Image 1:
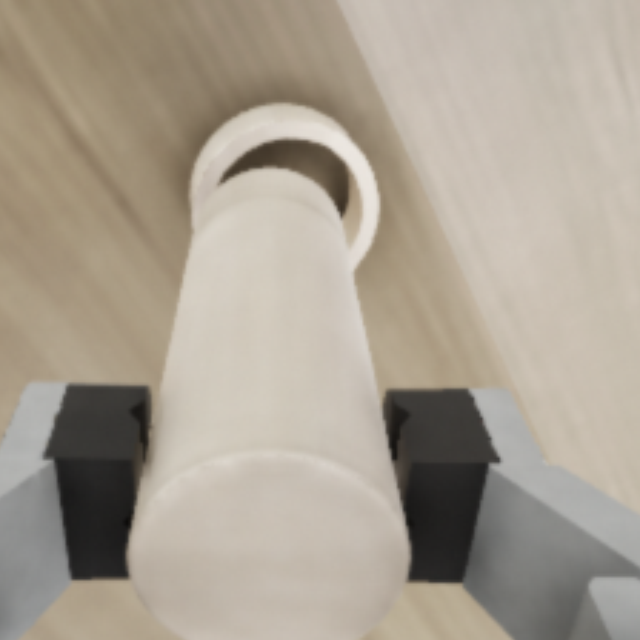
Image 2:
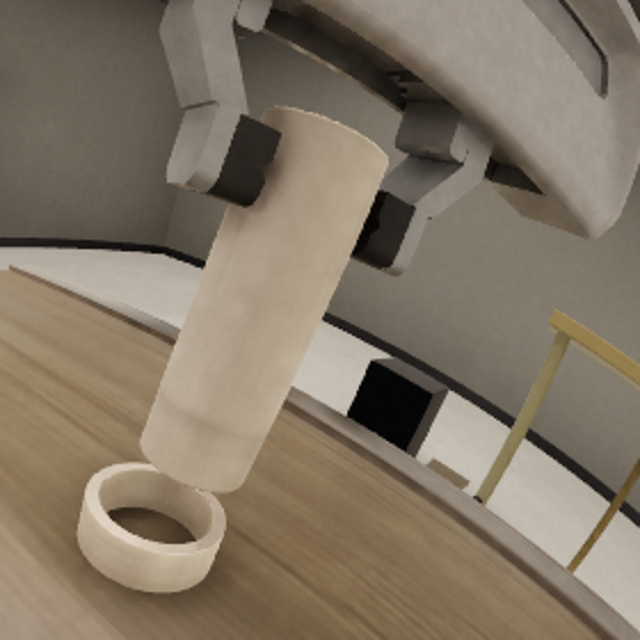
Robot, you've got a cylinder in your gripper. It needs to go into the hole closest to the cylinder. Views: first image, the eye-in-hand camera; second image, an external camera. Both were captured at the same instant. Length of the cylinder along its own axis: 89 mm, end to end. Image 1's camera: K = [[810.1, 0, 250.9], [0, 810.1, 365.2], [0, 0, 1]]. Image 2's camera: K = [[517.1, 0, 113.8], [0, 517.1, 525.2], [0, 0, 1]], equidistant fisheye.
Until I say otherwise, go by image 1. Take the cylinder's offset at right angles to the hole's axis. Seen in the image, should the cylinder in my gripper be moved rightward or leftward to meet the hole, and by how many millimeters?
Rightward, 5.2 mm

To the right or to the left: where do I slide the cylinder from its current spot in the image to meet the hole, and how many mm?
To the right, 5.2 mm

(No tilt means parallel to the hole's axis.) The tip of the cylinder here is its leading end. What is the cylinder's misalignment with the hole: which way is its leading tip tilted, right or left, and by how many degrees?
Right, 5.5 degrees

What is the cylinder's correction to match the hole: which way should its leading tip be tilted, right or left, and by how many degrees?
Left, 5.5 degrees

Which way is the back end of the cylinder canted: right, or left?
It's canted left.

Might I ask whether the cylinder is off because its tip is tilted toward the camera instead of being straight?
No

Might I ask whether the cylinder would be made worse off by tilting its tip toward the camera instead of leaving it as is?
No

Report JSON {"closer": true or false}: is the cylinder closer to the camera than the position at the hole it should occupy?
{"closer": true}

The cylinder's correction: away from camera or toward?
Away from the camera.
